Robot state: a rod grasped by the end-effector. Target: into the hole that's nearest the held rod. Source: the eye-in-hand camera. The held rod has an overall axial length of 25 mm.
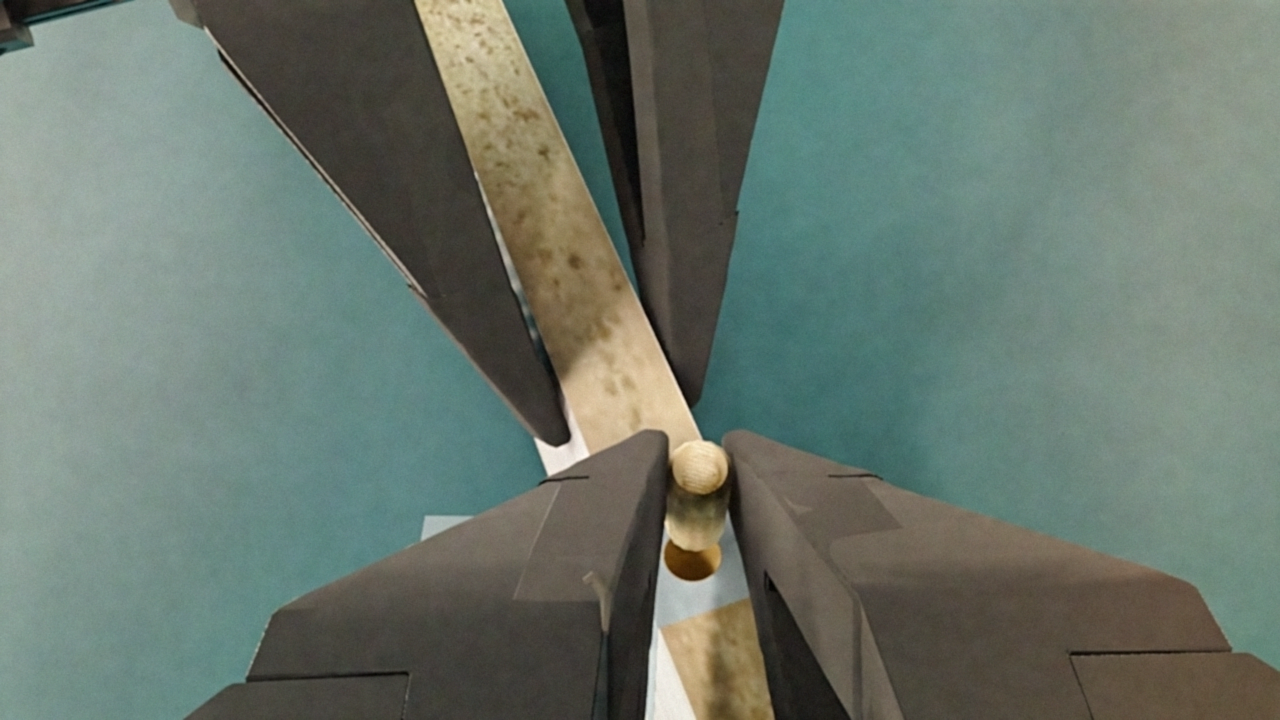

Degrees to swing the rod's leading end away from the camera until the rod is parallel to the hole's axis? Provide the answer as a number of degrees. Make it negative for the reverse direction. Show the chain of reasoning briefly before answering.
If it were straight, the rod would be seen about 28° from end-on
It's seen about 16° from end-on
Its tail end leans 28 - 16 = 12° nearer to the camera, so its leading end points further from the camera
Answer: -12

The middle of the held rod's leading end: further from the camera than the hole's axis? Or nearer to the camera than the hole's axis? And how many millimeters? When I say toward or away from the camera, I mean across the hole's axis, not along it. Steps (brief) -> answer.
Leading end at (694, 525), hole at (692, 555)
Gap along the axis ≈ 5.3 mm
Pushed straight in, it lands at (693, 542)
Its miss has a component of 12.4 px further from the camera
Scale that way ≈ 6.55 px/mm
Offset = 12.4 / 6.55 = 1.9 mm
Answer: 1.9 mm further

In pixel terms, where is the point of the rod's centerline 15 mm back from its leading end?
(697, 492)

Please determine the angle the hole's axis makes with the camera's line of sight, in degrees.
26

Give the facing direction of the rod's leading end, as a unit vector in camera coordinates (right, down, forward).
[0.01, 0.38, 0.92]

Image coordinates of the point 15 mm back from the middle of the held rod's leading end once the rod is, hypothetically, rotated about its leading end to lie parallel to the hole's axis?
(698, 469)
